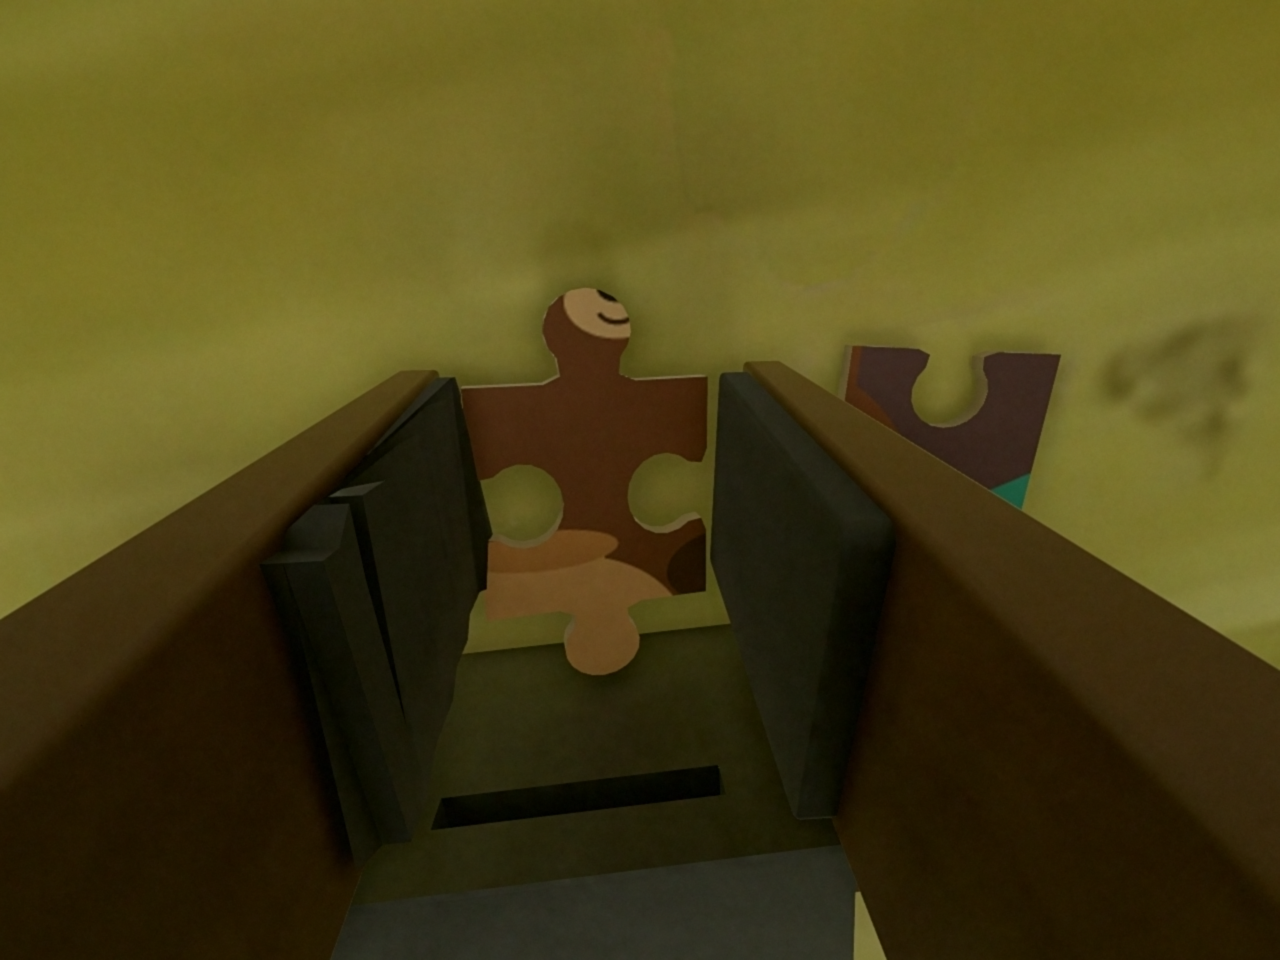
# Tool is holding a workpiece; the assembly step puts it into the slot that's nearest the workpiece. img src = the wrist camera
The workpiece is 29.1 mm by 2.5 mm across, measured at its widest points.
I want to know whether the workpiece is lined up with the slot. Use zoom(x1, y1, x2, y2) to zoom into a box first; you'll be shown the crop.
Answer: zoom(190, 200, 930, 940)
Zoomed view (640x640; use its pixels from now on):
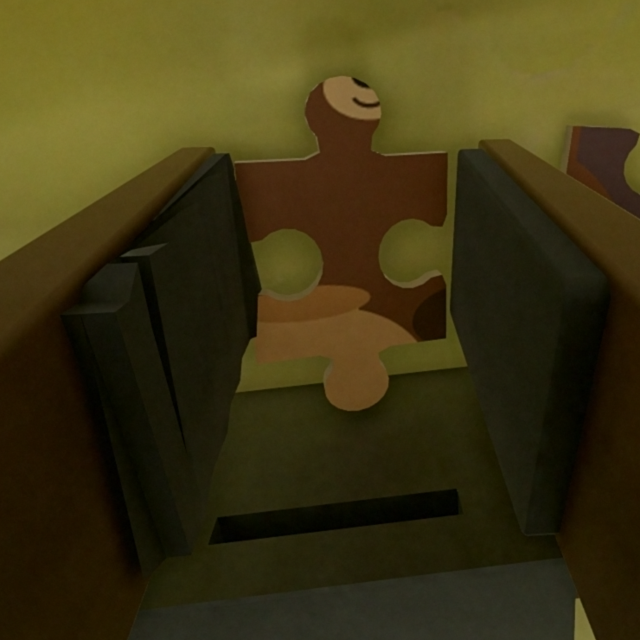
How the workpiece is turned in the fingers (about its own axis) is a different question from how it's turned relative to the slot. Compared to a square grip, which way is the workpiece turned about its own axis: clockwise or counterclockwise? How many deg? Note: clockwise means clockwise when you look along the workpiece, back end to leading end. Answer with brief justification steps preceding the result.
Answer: Across its leading end, its midline runs from (334, 409) to (379, 402)
Square in the fingers, that would run from (334, 407) to (379, 404)
So it's rolled about 10° counterclockwise
Answer: Counterclockwise, 10 degrees
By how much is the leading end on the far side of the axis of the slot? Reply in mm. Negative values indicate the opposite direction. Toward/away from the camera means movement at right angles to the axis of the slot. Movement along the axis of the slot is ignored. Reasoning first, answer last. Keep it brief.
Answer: Leading end at (357, 405), slot at (337, 515)
Gap along the axis ≈ 1.7 mm
Pushed straight in, it lands at (358, 414)
Its miss has a component of 93.2 px to the far side
Scale that way ≈ 4.97 px/mm
Offset = 93.2 / 4.97 = 18.8 mm
Answer: 18.8
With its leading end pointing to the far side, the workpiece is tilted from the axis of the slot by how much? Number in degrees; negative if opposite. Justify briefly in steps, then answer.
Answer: Leading end at (357, 405)
50 mm back along its center line: (340, 76)
If it were straight, that would be at (313, 77)
The difference has a component of 0.3 px to the far side
At about 0.58 px/mm, that's 0.3 / 0.58 = 0.5 mm
Its back end leans asin(0.5 / 50) = 1° that way, so its leading end points to the near side
Answer: -1
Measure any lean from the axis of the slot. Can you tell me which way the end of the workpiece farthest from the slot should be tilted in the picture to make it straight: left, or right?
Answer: Left
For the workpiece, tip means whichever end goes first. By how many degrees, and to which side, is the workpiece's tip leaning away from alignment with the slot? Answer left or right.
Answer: 4 degrees, left
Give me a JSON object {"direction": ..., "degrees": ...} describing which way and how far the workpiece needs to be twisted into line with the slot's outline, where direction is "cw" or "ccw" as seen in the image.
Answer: {"direction": "cw", "degrees": 10}
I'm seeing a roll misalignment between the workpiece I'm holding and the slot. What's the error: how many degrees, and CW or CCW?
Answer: 10° CCW
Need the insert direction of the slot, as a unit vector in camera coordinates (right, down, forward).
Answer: [0.09, 0.95, 0.29]
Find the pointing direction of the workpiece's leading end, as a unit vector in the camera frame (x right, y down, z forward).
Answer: [0.03, 0.96, 0.27]
